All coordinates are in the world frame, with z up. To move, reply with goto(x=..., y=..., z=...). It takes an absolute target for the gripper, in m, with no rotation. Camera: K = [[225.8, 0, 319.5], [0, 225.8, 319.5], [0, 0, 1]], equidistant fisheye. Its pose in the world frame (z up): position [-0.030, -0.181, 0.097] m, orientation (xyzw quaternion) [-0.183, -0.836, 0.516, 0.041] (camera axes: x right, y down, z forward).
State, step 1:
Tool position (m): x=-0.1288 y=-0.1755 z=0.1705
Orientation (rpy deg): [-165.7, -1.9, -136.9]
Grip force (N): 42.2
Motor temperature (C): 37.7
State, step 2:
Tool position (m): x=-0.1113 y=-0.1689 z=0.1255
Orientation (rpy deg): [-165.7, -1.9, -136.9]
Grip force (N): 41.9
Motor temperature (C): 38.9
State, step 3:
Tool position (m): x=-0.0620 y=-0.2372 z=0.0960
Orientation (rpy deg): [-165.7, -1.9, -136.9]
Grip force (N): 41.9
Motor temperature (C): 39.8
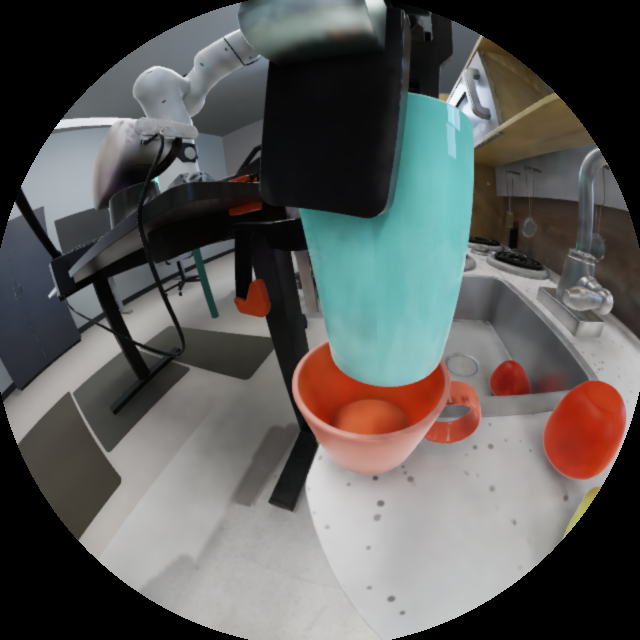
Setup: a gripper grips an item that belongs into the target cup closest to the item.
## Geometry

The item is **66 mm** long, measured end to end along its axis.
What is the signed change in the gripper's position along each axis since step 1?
x=0.0668 y=-0.0617 z=-0.0745

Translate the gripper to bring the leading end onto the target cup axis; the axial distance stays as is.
goto(x=-0.0581, y=-0.2403, z=0.0960)

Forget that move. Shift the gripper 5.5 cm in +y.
goto(x=-0.0620, y=-0.1822, z=0.0960)
